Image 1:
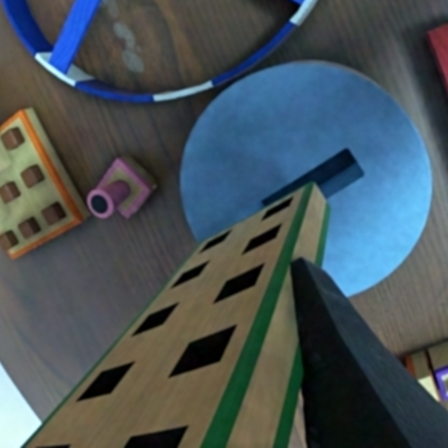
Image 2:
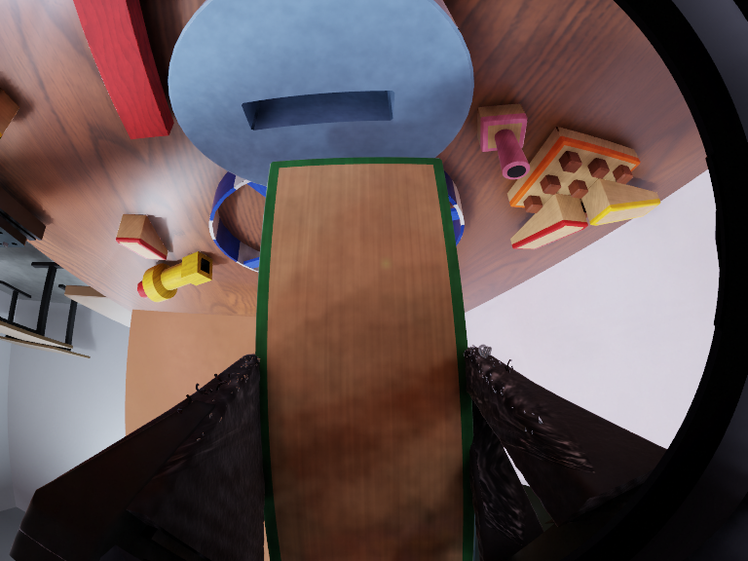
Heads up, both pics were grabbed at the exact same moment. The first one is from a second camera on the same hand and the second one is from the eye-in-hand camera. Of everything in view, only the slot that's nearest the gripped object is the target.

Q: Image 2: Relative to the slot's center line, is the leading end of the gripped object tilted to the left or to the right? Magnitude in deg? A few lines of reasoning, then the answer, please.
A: Leading end at [356, 168]
50 mm back along its center line: [359, 296]
If it were straight, that would be at [358, 294]
The difference has a component of 1.2 px to the right
At about 3.14 px/mm, that's 1.2 / 3.14 = 0.4 mm
Its rear end leans asin(0.4 / 50) = 0° that way
So: 0 degrees
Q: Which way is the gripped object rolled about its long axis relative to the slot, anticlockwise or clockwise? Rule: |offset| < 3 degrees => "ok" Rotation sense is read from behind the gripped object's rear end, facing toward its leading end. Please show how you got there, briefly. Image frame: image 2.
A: Across its leading end, its midline runs from [274, 172] to [437, 168]
Matched to the slot, that would run from [274, 174] to [438, 167]
So it's rolled about 2° clockwise
So: ok
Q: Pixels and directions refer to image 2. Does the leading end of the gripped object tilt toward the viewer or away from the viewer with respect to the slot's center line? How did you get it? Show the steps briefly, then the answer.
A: If it were straight, the gripped object would be seen about 51° from end-on
It's seen about 53° from end-on
Its rear end leans 53 - 51 = 2° away from the viewer, so its leading end points toward the viewer
So: toward
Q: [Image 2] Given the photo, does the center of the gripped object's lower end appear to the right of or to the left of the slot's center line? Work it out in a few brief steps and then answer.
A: Leading end at [356, 168], slot at [317, 109]
Gap along the axis ≈ 31.8 mm
Pushed straight in, it lands at [355, 113]
Its miss has a component of 37.7 px to the right
Scale that way ≈ 2.31 px/mm
Offset = 37.7 / 2.31 = 16.3 mm
So: right
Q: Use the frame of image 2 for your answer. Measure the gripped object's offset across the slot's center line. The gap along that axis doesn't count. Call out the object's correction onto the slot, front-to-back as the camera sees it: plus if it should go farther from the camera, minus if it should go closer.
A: -2.3 mm
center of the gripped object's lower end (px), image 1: [262, 227]
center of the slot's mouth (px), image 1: [303, 194]
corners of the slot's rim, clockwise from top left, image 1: [243, 211], [347, 146], [365, 174], [261, 237]
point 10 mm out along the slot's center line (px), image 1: [301, 201]
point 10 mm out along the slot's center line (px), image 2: [316, 124]
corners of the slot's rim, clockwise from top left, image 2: [240, 103], [395, 90], [392, 120], [251, 130]
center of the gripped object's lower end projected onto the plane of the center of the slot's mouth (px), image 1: [273, 203]
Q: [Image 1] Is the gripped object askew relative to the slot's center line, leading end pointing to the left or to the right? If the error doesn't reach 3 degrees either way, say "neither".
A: neither
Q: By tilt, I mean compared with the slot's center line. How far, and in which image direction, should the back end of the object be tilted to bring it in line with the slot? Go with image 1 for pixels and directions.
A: 2° to the right
